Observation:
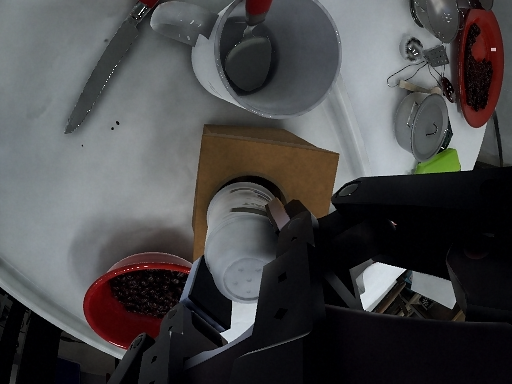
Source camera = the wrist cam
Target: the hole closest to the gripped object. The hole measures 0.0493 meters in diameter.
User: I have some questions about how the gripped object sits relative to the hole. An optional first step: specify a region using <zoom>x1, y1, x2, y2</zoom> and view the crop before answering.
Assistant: <zoom>150, 110, 340, 300</zoom>
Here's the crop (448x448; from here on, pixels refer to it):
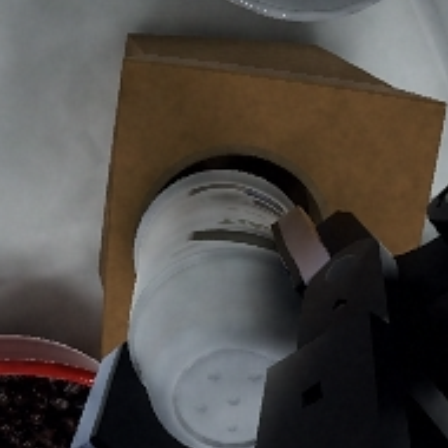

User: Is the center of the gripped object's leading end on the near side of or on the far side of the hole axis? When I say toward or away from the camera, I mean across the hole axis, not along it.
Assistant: far side

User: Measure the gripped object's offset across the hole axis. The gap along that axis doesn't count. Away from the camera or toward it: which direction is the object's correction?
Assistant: Toward the camera.

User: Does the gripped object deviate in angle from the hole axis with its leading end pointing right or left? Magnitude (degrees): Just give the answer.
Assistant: 1 degree left

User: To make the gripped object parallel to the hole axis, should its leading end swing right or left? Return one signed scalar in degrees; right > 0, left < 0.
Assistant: 1

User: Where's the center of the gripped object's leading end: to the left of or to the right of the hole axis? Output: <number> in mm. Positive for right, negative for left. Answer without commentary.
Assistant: -3

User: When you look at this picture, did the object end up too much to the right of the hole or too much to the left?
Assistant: left

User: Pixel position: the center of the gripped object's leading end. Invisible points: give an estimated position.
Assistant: x=222, y=255

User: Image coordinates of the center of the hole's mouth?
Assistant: x=234, y=245

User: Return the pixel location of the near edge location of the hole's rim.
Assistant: x=228, y=154

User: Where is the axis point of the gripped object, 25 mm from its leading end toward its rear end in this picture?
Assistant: x=224, y=290

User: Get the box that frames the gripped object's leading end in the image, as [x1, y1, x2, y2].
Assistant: [135, 169, 308, 333]

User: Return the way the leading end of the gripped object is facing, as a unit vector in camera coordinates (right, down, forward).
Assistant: [-0.07, -0.22, 0.97]

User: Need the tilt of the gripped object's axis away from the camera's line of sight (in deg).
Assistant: 19

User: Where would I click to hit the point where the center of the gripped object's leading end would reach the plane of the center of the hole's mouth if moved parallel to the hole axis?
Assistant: x=222, y=254
